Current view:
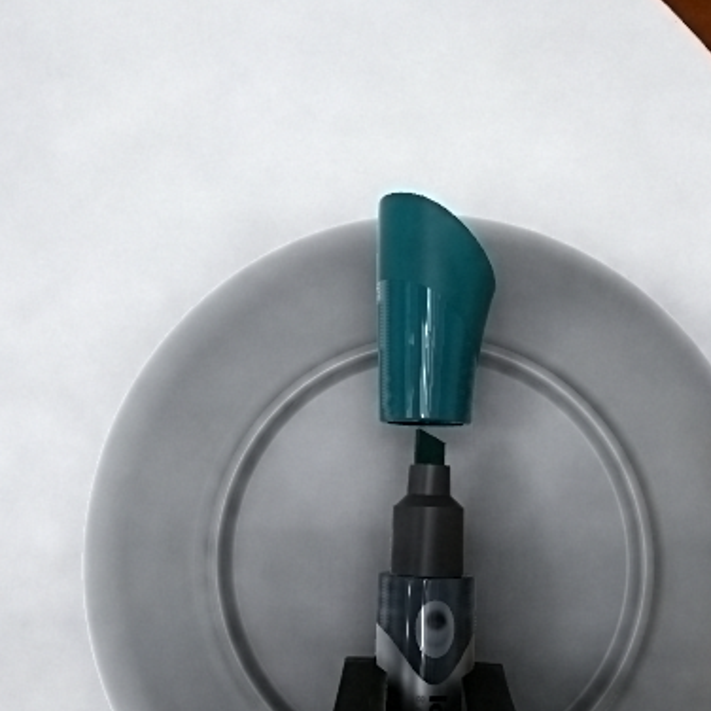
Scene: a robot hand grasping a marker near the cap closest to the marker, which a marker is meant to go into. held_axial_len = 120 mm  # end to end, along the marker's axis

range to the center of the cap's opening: 14.6 cm
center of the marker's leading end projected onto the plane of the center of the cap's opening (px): (426, 422)
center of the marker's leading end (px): (425, 429)
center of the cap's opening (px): (425, 423)
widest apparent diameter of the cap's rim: 77 px
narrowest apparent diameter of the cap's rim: 5 px
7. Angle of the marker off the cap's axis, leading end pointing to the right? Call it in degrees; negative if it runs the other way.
0
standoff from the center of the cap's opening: 0.0012 m
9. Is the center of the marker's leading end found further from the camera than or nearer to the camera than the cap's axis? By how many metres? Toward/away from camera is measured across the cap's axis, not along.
Can't tell exactly from this view: somewhere between 0.0100 m nearer and 0.0130 m further. A closer look or another angle would help.
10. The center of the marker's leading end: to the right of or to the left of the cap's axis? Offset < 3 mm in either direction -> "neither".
neither
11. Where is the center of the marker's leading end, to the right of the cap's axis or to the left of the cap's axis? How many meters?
0.0001 m right
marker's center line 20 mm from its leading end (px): (422, 548)
